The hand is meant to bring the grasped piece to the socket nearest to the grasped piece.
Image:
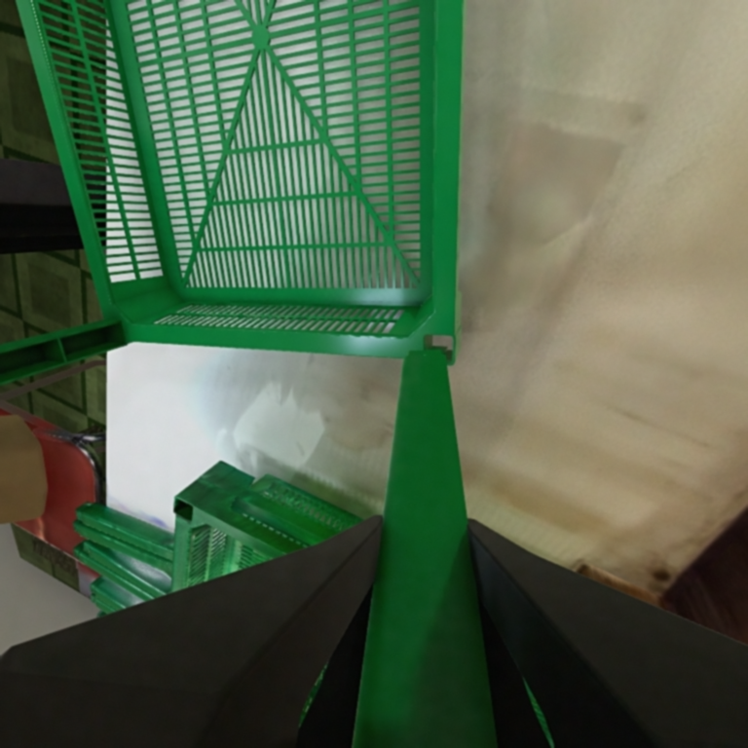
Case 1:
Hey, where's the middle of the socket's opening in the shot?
(438, 349)
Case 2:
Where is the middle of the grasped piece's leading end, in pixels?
(424, 365)
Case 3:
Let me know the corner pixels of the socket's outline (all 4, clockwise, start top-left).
(423, 334), (452, 335), (452, 363), (423, 361)
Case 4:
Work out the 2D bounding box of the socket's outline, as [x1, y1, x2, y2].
[423, 334, 452, 363]
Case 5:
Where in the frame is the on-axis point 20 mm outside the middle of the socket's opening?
(431, 360)
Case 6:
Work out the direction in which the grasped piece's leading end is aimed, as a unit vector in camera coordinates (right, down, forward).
[0.11, -0.40, 0.91]
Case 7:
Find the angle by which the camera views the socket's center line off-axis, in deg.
19
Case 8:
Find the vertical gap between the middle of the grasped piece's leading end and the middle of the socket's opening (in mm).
35.3
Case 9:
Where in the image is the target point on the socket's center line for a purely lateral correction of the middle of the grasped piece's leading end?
(424, 369)
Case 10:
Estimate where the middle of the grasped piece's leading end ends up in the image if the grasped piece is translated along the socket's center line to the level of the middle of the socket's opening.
(437, 344)
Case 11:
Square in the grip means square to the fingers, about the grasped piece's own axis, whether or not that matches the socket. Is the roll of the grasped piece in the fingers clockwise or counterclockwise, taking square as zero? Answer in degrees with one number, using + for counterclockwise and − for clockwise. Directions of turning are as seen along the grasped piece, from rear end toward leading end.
1
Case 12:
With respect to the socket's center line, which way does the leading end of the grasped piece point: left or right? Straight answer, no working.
Left
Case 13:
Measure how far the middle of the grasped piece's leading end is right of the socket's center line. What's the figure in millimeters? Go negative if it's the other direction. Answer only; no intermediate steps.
-0.3
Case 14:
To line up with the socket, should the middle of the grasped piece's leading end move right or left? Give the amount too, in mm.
0.3 mm right
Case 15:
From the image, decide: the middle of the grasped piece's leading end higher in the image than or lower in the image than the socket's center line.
Higher
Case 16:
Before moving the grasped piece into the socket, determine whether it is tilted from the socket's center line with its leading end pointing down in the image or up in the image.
Up
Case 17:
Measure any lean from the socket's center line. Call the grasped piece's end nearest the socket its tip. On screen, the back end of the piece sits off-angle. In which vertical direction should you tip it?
Up
